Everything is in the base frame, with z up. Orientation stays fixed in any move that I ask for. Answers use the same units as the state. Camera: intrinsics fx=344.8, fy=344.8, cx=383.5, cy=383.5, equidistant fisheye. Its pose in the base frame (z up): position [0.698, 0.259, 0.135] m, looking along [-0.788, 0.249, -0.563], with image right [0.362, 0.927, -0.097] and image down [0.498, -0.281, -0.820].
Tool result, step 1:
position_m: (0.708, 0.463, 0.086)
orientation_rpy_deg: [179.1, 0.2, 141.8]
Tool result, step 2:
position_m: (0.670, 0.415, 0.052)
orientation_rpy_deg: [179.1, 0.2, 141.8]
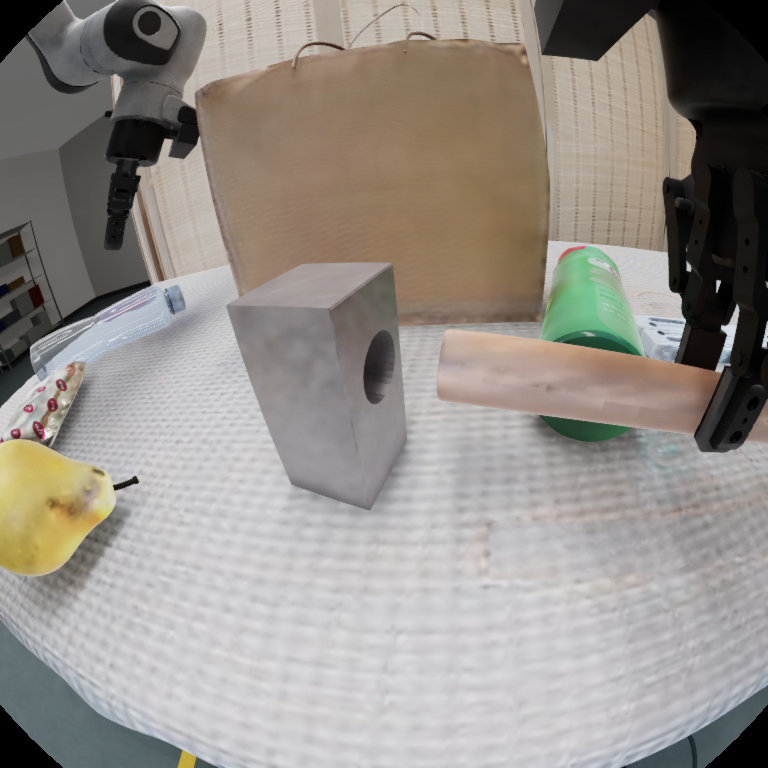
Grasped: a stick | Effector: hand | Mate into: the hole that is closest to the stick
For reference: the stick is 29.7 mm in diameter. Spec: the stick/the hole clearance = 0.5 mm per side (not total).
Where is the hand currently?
(0.670, 0.415, 0.052)
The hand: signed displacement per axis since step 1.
(-0.038, -0.048, -0.034)
